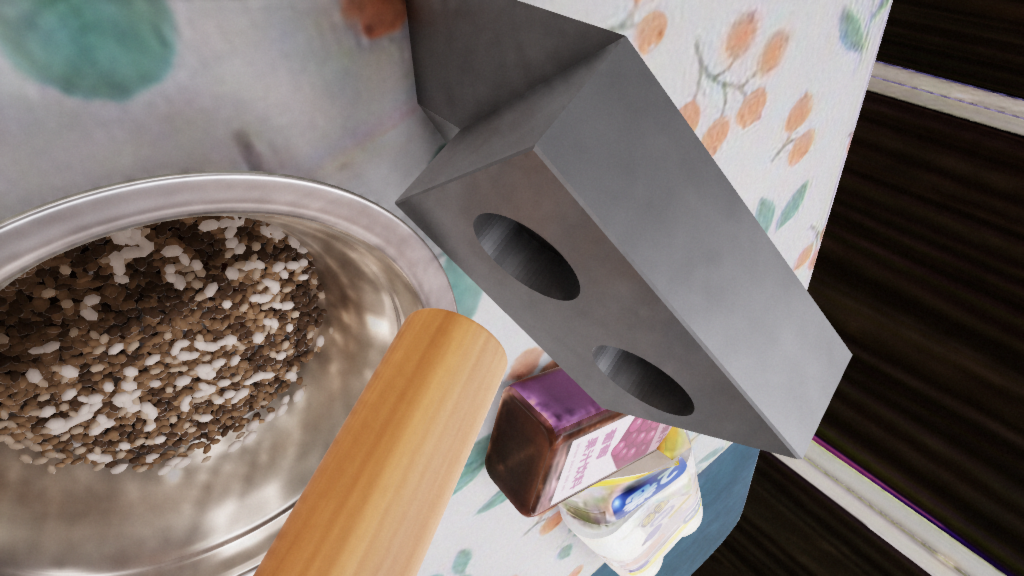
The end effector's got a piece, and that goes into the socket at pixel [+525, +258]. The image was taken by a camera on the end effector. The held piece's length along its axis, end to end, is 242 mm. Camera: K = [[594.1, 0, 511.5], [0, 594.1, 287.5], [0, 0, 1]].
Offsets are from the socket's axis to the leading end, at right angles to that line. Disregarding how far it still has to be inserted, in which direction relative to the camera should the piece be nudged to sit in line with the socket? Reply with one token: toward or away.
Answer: toward

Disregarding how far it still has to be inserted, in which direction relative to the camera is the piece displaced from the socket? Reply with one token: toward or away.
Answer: away

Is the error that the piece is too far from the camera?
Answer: Yes

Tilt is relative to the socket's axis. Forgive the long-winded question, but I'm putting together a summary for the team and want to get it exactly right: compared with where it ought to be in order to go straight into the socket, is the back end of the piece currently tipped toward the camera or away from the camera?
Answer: Toward

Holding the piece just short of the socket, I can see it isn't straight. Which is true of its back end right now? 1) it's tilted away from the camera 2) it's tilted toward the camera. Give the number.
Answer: 2

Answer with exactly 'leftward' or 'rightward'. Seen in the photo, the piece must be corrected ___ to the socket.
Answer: rightward

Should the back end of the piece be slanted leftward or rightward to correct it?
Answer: It should be slanted leftward.

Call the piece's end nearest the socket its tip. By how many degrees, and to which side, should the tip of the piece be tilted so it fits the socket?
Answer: 9° to the right

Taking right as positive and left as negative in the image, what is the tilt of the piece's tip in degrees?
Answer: -9°
